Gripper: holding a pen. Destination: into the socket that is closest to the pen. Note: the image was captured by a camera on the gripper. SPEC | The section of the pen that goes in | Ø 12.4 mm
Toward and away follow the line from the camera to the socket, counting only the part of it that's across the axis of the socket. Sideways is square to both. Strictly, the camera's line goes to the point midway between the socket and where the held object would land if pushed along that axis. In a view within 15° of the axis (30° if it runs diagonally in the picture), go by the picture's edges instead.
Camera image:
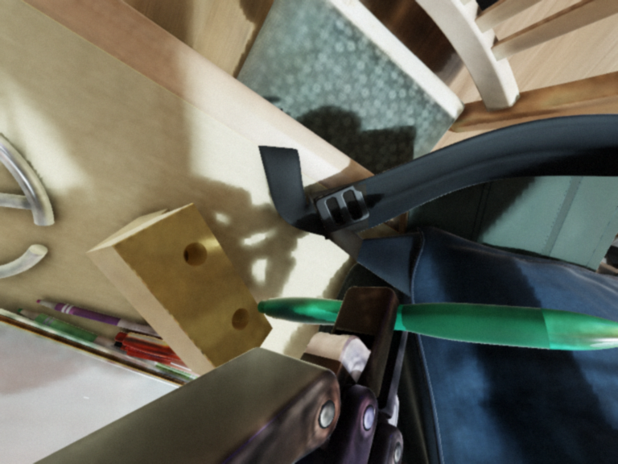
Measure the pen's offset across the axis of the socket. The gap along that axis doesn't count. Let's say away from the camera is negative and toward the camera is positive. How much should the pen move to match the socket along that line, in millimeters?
+2.5 mm
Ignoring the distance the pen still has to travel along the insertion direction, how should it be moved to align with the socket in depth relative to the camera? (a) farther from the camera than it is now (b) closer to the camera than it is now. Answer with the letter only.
b
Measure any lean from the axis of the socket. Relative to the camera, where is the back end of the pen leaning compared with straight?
Toward the camera
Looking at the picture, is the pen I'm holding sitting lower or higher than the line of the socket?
higher
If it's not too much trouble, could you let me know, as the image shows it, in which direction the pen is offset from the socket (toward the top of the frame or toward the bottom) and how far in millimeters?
Toward the top of the frame, 8.6 mm
